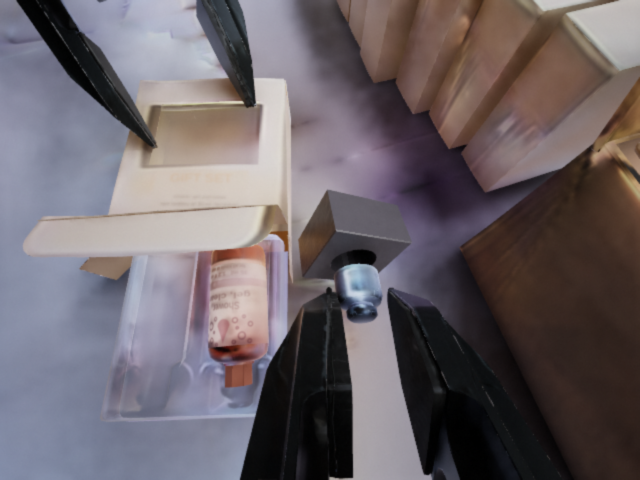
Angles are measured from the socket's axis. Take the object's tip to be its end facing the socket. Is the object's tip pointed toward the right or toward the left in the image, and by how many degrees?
Toward the right, 4°

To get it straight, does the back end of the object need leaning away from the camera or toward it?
Away from the camera

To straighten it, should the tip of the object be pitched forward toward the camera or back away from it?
The tip should be pitched forward toward the camera.

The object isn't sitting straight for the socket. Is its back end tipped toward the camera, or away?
Toward
